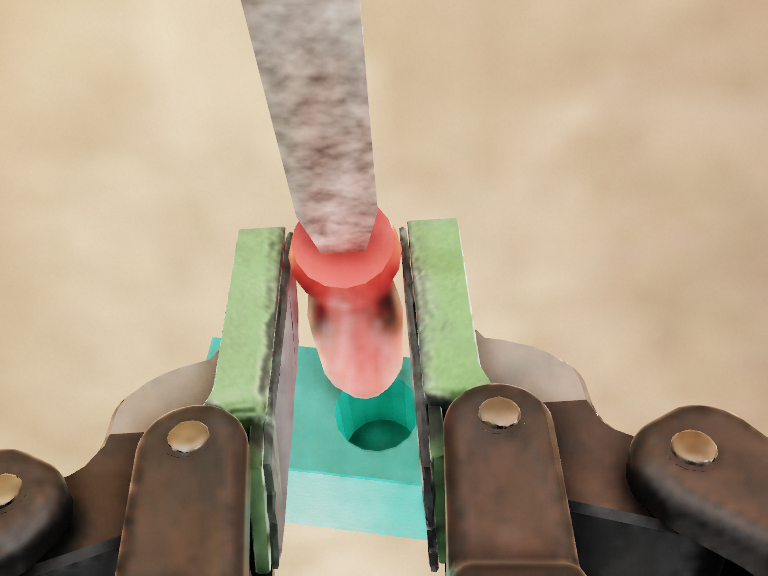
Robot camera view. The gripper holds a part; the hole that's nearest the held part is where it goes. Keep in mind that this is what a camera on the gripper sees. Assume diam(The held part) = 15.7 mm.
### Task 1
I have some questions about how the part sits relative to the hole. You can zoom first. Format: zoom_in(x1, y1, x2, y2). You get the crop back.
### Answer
zoom_in(180, 186, 570, 576)
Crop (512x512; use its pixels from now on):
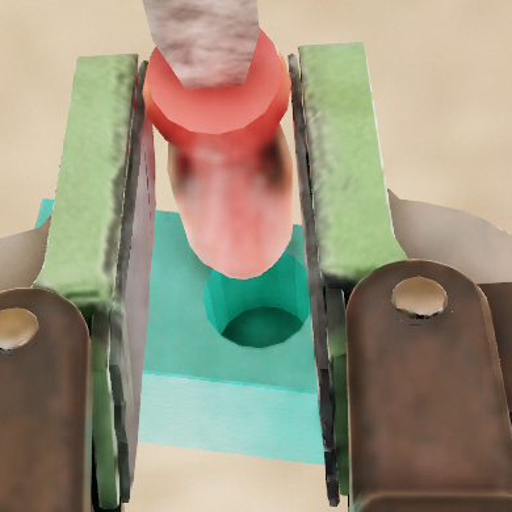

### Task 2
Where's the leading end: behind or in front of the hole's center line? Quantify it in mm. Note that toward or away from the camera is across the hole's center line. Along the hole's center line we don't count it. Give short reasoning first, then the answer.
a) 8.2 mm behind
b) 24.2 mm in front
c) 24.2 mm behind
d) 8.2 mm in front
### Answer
Leading end at (242, 241), hole at (258, 295)
Gap along the axis ≈ 2.3 mm
Pushed straight in, it lands at (243, 248)
Its miss has a component of 48.7 px away from the viewer
Scale that way ≈ 5.91 px/mm
Offset = 48.7 / 5.91 = 8.2 mm
=> a

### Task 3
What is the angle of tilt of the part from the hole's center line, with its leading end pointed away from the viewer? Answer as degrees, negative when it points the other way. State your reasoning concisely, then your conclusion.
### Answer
If it were straight, the part would be seen about 26° from end-on
It's seen about 17° from end-on
Its back end leans 26 - 17 = 9° toward the viewer, so its leading end points away from the viewer
=> 9
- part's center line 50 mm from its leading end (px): (220, 116)
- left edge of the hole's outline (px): (203, 303)
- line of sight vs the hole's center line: 23 degrees
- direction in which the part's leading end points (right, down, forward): [0.03, 0.37, 0.93]
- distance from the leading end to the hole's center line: 8.3 mm
